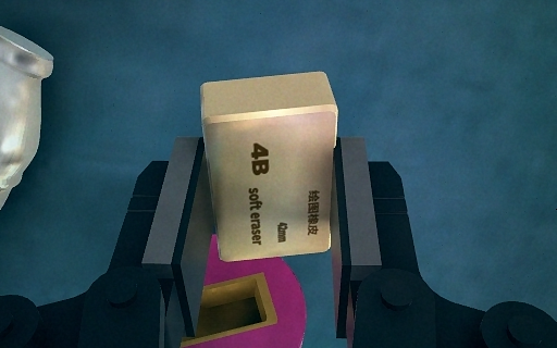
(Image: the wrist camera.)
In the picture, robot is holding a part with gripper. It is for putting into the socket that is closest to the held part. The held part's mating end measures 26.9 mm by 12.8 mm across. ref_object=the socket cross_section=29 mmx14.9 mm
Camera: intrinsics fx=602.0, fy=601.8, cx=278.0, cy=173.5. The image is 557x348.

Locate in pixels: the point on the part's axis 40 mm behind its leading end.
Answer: [265, 109]
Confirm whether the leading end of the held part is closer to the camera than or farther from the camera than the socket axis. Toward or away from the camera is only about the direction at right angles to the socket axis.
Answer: Closer
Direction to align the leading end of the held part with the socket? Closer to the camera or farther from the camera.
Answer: Farther
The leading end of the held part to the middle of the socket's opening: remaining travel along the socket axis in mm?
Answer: 46.4 mm
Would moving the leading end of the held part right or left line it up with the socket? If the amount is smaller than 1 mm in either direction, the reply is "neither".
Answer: Left
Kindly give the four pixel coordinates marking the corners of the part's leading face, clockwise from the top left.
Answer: [218, 227], [321, 215], [330, 253], [221, 266]
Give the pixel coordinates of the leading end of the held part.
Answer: [273, 240]
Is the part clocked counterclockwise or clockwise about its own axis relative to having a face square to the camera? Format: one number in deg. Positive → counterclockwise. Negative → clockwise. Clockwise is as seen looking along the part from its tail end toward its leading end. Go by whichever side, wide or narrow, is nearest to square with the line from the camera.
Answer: 4
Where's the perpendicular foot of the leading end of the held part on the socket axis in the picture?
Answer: [210, 230]
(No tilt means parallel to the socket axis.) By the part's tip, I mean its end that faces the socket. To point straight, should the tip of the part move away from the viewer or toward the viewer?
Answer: away
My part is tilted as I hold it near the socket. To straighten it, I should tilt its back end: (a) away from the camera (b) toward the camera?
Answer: b
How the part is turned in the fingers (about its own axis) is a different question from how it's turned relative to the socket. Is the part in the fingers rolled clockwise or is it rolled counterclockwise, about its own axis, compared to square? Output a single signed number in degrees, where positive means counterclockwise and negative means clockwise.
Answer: 9
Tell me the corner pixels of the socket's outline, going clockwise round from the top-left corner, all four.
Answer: [165, 299], [255, 278], [267, 320], [174, 344]
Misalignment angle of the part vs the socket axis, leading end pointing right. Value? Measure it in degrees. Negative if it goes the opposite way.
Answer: 4
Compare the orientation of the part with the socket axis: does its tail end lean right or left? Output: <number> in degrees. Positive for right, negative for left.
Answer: -4
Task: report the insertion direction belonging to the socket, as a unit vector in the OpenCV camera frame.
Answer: [-0.05, 0.61, 0.79]
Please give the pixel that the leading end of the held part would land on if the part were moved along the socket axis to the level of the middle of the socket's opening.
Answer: [266, 318]
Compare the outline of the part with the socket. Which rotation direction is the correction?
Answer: Counterclockwise
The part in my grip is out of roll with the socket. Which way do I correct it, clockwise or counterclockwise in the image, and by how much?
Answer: Counterclockwise, by 9°.
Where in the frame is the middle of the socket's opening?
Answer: [216, 310]
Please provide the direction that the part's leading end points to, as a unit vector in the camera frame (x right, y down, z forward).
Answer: [0.03, 0.74, 0.67]
